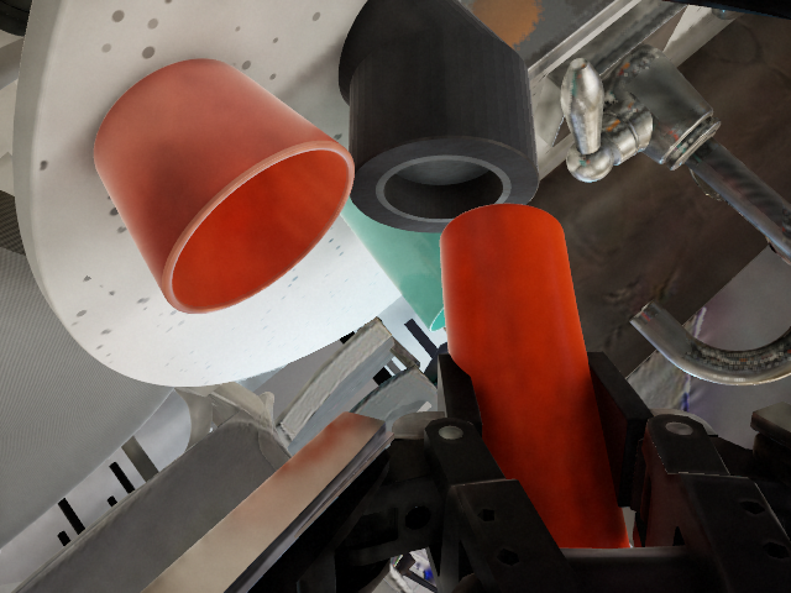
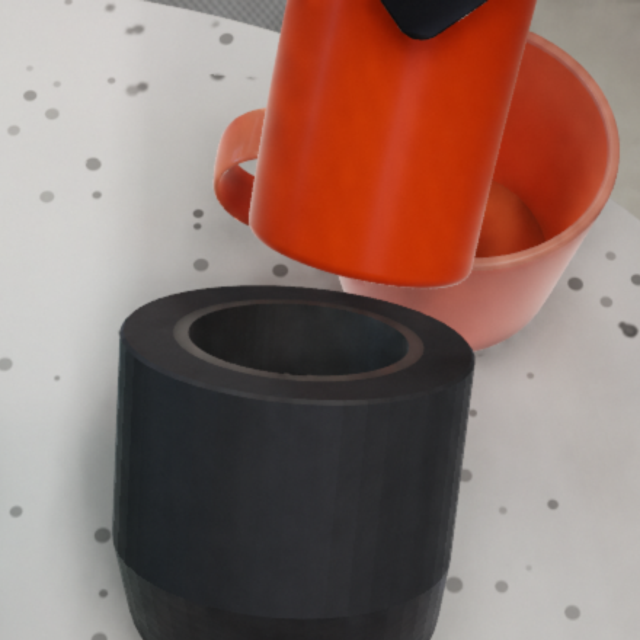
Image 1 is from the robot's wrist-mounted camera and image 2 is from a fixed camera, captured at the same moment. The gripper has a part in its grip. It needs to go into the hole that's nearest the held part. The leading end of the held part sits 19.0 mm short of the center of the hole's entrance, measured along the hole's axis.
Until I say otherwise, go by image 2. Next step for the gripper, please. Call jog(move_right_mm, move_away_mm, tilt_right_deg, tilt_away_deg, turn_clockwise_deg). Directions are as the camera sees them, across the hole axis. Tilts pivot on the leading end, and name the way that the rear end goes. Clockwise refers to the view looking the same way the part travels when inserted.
jog(-7.9, 15.0, -8, -1, 0)
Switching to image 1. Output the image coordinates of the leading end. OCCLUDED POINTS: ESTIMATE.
[500, 236]
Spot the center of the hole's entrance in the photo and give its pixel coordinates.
[443, 192]
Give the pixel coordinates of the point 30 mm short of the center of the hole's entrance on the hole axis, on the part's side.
[446, 284]
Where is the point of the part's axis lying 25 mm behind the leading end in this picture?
[506, 316]
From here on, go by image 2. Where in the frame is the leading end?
[358, 253]
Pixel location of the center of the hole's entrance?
[299, 337]
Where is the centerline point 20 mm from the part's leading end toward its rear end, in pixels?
[389, 121]
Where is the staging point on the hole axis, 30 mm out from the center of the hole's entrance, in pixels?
[314, 154]
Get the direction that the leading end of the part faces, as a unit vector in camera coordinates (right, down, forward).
[-0.23, 0.91, 0.33]
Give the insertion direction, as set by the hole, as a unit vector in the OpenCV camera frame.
[-0.10, 0.93, 0.36]
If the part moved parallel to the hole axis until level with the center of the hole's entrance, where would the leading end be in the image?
[347, 372]
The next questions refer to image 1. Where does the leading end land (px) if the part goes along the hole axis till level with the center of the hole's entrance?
[496, 177]
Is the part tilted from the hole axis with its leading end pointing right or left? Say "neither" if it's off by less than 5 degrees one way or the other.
neither
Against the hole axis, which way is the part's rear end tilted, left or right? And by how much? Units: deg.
0 degrees
